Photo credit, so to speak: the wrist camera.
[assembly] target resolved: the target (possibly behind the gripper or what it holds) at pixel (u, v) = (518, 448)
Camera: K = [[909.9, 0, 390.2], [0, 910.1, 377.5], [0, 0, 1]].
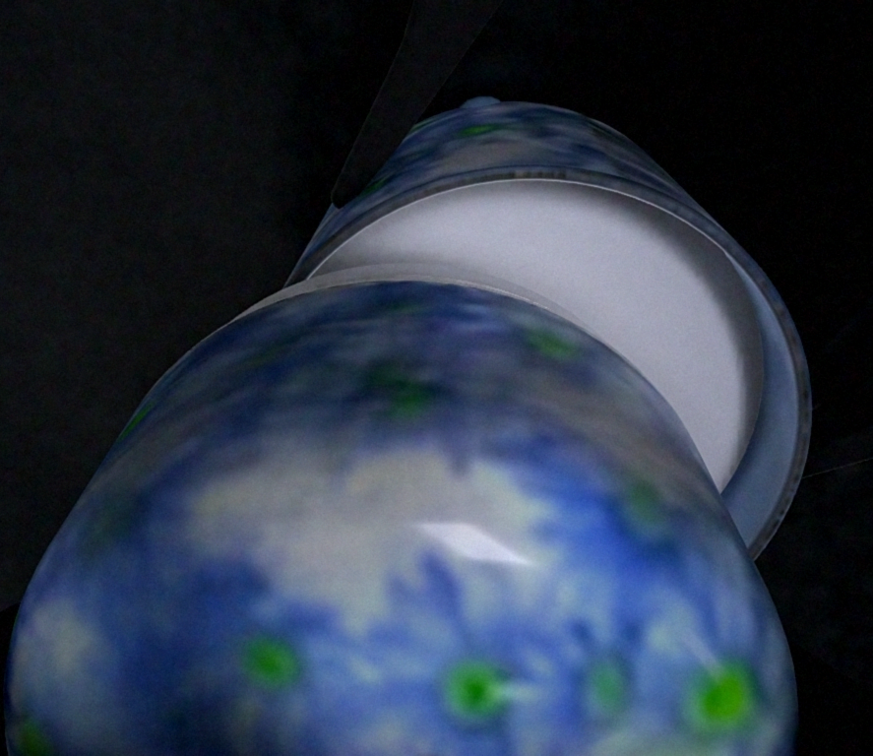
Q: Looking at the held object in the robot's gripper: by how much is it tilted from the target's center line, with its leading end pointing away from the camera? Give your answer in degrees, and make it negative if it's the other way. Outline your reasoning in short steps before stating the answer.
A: Leading end at (408, 506)
30 mm back along its center line: (400, 636)
If it were straight, that would be at (396, 634)
The difference has a component of 2.4 px away from the camera
At about 6.05 px/mm, that's 2.4 / 6.05 = 0.4 mm
Its back end leans asin(0.4 / 30) = 1° that way, so its leading end points toward the camera
Final answer: -1
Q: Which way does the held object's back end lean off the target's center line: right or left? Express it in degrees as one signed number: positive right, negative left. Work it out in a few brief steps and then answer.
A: Leading end at (408, 506)
30 mm back along its center line: (400, 636)
If it were straight, that would be at (396, 634)
The difference has a component of 4.5 px right
At about 7.68 px/mm, that's 4.5 / 7.68 = 0.6 mm
Its back end leans asin(0.6 / 30) = 1° that way, so its leading end points left
Final answer: 1
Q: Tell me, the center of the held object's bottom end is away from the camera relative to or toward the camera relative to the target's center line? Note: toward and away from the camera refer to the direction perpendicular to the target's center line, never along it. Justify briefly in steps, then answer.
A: Leading end at (408, 506), target at (518, 448)
Gap along the axis ≈ 2.5 mm
Pushed straight in, it lands at (408, 498)
Its miss has a component of 49.7 px away from the camera
Scale that way ≈ 5.4 px/mm
Offset = 49.7 / 5.4 = 9.2 mm
Final answer: Away
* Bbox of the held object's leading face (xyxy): [153, 262, 669, 696]
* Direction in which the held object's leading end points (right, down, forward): [0.05, -0.44, 0.90]
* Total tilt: 1°
